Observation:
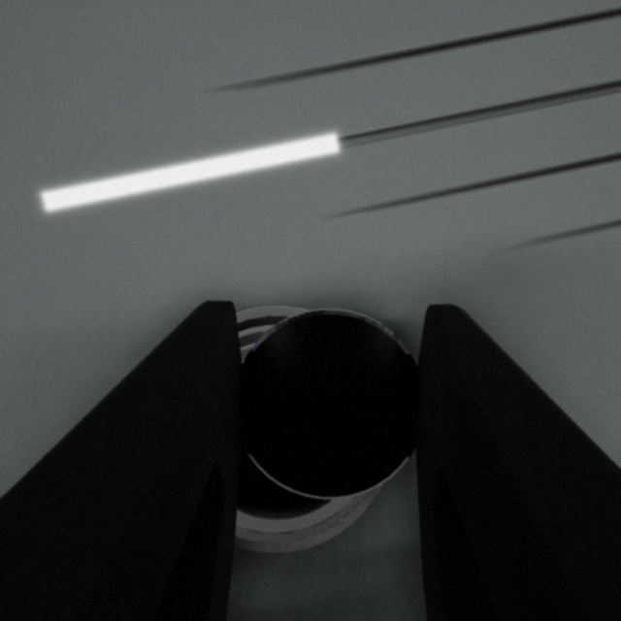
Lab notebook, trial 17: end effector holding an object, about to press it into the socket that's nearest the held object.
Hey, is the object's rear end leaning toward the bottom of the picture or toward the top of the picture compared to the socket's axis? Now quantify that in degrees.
0°

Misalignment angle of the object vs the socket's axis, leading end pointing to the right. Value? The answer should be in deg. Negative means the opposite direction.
6

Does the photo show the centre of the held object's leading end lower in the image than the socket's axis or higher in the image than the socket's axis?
higher

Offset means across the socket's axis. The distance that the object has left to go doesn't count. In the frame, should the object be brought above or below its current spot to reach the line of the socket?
Below

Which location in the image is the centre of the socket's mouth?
(278, 443)

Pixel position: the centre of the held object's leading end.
(329, 399)

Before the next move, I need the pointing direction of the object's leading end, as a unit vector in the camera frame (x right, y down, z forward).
[0.03, -0.08, 1.00]

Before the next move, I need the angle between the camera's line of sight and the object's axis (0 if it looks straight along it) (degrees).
13°

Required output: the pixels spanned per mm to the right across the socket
9.0

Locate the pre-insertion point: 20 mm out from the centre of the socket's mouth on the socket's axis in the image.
(284, 515)

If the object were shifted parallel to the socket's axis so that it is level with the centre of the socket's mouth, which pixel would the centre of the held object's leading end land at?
(327, 395)
